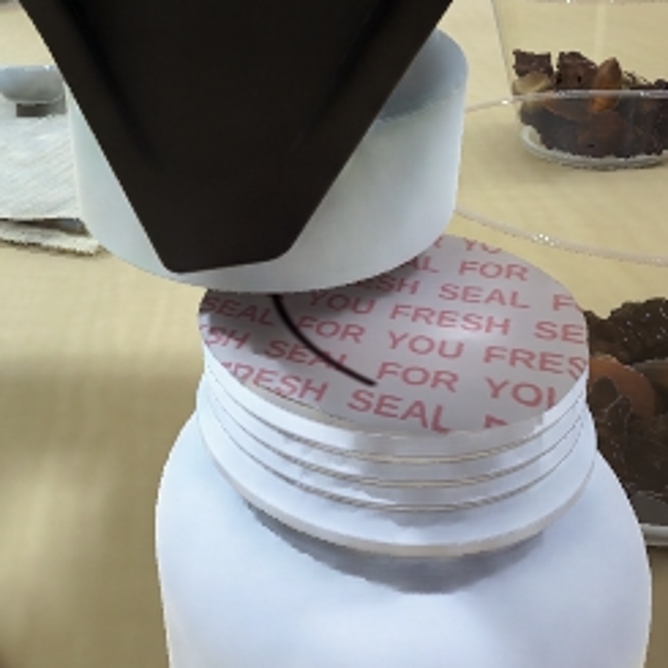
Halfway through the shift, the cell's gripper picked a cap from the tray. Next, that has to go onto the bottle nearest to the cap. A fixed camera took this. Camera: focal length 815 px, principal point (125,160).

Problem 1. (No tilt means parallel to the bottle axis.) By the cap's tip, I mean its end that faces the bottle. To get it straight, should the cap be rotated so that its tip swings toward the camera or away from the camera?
Toward the camera
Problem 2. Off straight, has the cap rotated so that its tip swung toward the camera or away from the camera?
Away from the camera
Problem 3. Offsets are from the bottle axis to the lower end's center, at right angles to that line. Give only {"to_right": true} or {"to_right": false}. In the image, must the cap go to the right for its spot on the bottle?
{"to_right": true}
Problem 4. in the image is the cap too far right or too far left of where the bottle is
too far left
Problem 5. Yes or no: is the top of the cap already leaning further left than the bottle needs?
no
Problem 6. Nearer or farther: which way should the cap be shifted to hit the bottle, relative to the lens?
Nearer
